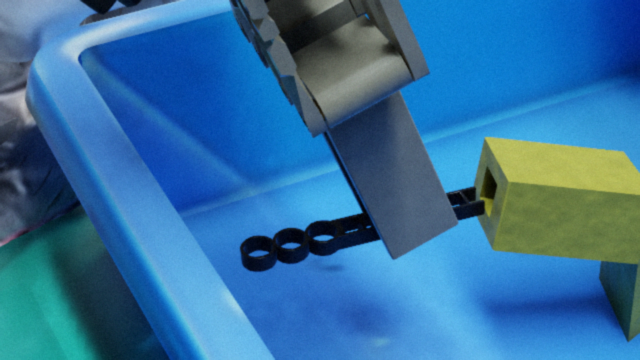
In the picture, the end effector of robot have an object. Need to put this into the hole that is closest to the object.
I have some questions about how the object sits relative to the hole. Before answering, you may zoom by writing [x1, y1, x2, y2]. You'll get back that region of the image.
[420, 140, 530, 250]
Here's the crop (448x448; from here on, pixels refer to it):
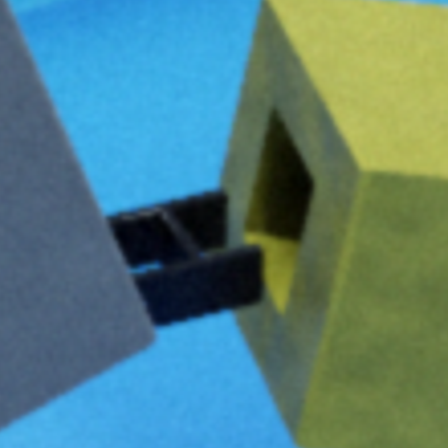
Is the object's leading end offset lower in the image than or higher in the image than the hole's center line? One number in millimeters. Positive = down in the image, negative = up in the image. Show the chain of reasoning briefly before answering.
Leading end at (242, 244), hole at (277, 209)
Gap along the axis ≈ 2.6 mm
Pushed straight in, it lands at (278, 248)
Its miss has a component of 38.9 px down in the image
Scale that way ≈ 14.56 px/mm
Offset = 38.9 / 14.56 = 2.7 mm
=> 2.7
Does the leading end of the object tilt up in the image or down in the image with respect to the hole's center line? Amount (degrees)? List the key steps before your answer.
Leading end at (242, 244)
10 mm back along its center line: (106, 277)
If it were straight, that would be at (101, 230)
The difference has a component of 46.4 px down in the image
At about 14.67 px/mm, that's 46.4 / 14.67 = 3.2 mm
Its tail end leans asin(3.2 / 10) = 19° that way, so its leading end points up in the image
=> Up, 19°
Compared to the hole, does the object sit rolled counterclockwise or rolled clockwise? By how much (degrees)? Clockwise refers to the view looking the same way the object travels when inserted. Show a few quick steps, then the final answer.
Across its leading end, its midline runs from (241, 272) to (243, 217)
Matched to the hole, that would run from (244, 275) to (240, 214)
So it's rolled about 11° clockwise
=> Clockwise, 11°
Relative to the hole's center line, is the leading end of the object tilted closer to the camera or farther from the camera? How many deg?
Farther, 3°
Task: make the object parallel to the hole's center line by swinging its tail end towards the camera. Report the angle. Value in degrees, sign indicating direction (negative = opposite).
-3
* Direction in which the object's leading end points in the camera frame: [0.95, -0.22, 0.20]
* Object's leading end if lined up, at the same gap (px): (242, 205)
